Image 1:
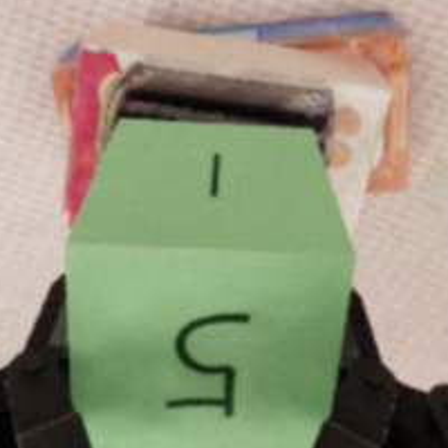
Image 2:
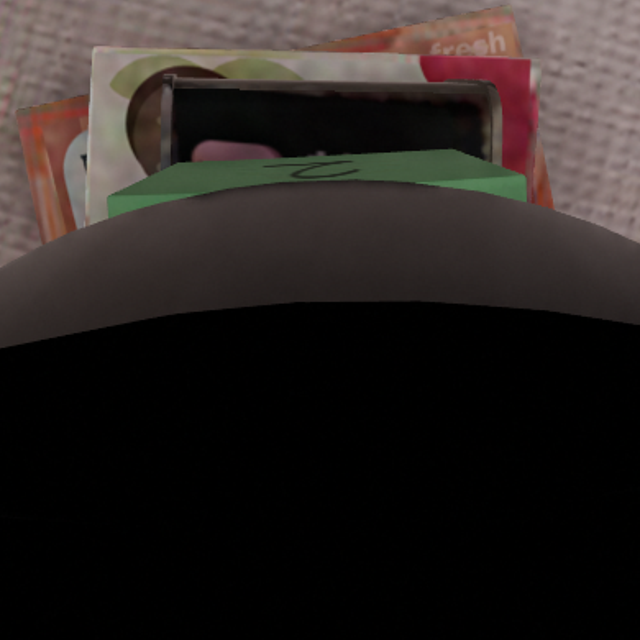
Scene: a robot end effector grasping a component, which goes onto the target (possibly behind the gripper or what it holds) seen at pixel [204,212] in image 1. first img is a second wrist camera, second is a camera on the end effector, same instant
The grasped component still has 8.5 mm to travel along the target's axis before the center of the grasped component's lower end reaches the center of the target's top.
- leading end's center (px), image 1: (211, 206)
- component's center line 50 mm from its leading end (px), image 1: (207, 306)
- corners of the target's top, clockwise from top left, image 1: (97, 106), (334, 139), (300, 308), (87, 278)
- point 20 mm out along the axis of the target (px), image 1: (199, 244)
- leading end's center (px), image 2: (321, 293)
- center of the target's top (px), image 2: (330, 252)
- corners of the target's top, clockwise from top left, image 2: (158, 98), (503, 103), (489, 386), (160, 389)
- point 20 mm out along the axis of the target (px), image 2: (337, 269)
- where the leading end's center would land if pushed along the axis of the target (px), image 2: (319, 285)
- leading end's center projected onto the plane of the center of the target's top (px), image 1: (213, 194)
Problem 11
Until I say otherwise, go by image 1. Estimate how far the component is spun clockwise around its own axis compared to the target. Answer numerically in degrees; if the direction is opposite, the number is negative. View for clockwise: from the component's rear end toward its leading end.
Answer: -4
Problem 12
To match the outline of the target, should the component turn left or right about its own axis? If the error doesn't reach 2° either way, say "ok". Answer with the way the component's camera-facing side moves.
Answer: right
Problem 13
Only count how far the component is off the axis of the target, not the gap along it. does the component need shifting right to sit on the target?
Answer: no
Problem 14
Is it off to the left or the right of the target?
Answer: right
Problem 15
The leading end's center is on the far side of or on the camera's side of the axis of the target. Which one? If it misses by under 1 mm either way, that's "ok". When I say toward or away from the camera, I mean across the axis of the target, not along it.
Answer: camera's side
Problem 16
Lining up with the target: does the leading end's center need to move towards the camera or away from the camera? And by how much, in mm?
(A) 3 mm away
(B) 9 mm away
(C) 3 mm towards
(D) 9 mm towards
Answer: B
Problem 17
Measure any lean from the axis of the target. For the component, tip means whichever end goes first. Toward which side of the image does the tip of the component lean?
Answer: Left
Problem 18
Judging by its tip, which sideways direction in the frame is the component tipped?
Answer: Left
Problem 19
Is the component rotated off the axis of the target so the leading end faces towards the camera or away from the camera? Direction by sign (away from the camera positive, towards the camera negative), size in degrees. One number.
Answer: -1
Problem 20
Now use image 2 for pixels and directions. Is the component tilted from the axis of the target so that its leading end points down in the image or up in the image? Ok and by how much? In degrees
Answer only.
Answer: down, 1°
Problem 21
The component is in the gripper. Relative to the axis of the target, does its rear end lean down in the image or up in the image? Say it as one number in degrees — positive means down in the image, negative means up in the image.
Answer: -1
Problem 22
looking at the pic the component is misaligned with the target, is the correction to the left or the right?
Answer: to the right
